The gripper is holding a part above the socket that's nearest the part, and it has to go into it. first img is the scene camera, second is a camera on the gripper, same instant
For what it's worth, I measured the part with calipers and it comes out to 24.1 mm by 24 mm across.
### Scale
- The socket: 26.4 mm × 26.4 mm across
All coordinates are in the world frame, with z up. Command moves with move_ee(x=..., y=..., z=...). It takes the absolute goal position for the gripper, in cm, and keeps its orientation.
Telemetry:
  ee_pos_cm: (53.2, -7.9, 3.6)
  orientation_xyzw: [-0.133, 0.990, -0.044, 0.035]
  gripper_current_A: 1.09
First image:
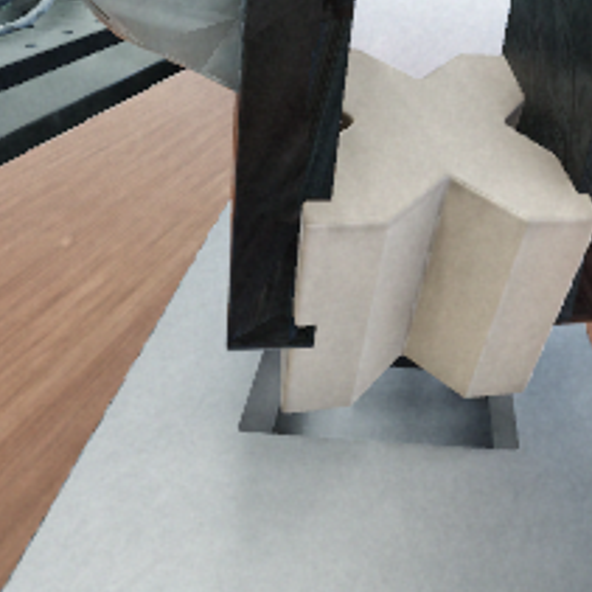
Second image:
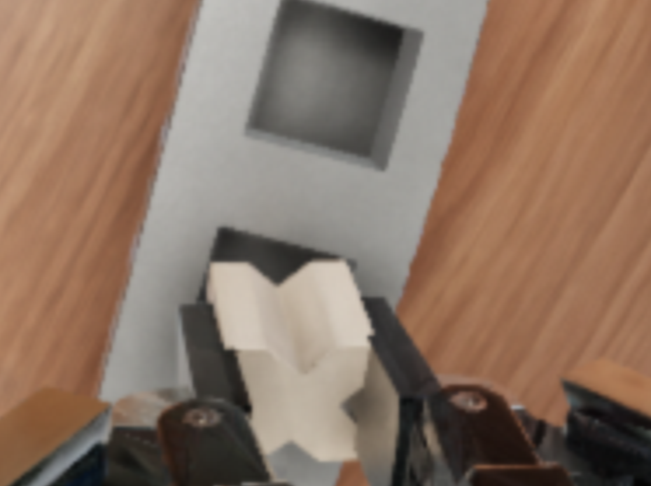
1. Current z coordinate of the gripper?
3.6 cm
